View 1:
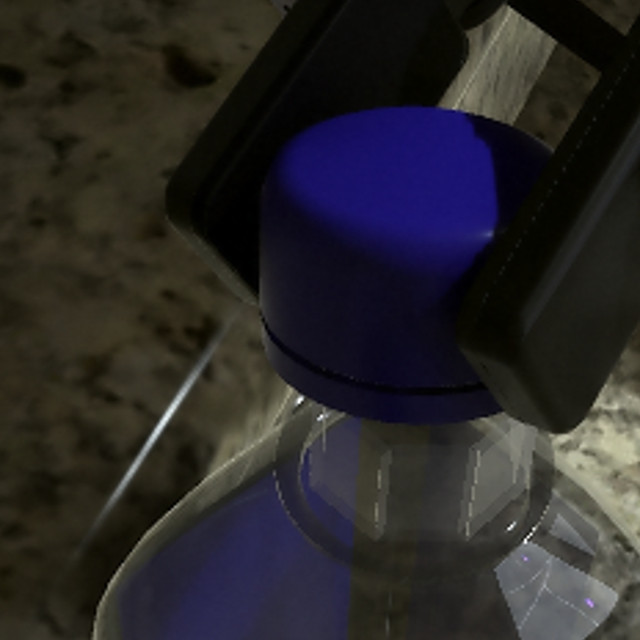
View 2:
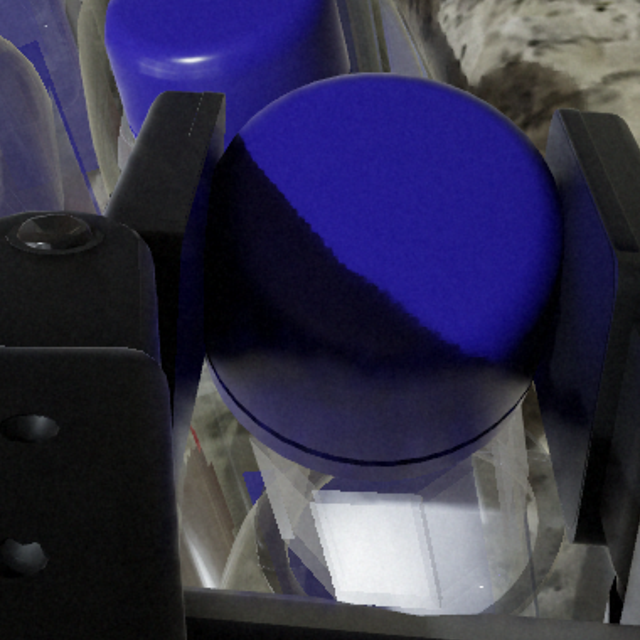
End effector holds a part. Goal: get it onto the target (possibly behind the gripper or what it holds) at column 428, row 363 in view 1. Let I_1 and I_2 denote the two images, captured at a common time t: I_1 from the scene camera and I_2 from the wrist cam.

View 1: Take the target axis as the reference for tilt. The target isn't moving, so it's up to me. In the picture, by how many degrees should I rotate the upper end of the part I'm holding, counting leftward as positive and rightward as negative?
-3.4°
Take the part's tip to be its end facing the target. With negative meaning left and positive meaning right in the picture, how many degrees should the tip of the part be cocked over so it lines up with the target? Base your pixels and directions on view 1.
-3.4°
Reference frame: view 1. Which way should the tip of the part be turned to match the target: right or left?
Left
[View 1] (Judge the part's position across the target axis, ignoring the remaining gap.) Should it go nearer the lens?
No
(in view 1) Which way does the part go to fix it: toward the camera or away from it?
Away from the camera, 2.5 mm.
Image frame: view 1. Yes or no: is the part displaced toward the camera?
Yes
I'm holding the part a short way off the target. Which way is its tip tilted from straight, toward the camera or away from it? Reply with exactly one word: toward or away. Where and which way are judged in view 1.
toward
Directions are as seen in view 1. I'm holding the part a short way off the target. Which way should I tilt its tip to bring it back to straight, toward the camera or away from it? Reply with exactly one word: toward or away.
away
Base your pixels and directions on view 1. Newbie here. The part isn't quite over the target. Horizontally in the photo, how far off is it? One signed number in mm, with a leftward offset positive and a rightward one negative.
+1.3 mm
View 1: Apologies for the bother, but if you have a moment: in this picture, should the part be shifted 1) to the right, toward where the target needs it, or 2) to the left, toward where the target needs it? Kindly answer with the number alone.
1
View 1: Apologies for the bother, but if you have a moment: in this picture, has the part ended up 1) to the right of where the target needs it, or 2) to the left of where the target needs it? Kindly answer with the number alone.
2
